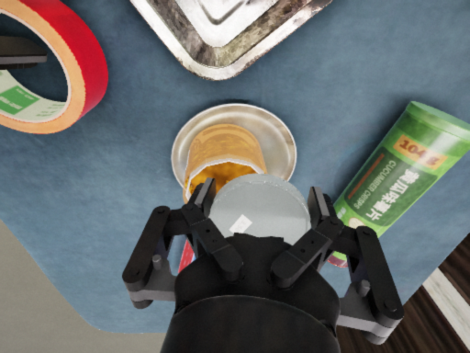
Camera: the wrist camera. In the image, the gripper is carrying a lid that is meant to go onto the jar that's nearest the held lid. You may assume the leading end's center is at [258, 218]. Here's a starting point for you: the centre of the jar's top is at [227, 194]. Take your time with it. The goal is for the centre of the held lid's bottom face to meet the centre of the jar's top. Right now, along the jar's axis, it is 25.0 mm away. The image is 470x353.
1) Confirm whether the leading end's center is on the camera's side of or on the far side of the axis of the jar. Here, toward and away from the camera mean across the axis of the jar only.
far side

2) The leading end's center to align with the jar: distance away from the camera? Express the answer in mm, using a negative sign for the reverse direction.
-8

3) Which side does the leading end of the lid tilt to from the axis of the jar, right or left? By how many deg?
right, 9°

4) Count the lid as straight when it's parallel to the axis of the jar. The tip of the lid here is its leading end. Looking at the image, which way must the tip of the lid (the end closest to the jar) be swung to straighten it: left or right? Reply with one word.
left

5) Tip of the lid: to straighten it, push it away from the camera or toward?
Toward

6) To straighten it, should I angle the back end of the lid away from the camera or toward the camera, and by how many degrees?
Away from the camera, 15 degrees

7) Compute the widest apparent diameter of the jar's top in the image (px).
82 px

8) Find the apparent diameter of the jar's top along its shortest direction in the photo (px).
61 px

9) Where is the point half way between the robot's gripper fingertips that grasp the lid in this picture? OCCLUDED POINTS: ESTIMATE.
[261, 187]

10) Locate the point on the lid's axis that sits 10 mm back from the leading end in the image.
[258, 224]

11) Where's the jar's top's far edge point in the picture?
[232, 222]

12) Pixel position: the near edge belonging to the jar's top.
[222, 160]

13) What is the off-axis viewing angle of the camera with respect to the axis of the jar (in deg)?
42°

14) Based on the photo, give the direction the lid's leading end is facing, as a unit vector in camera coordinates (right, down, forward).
[0.12, -0.40, 0.91]

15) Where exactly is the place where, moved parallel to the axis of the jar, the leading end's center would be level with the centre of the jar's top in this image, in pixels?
[255, 198]
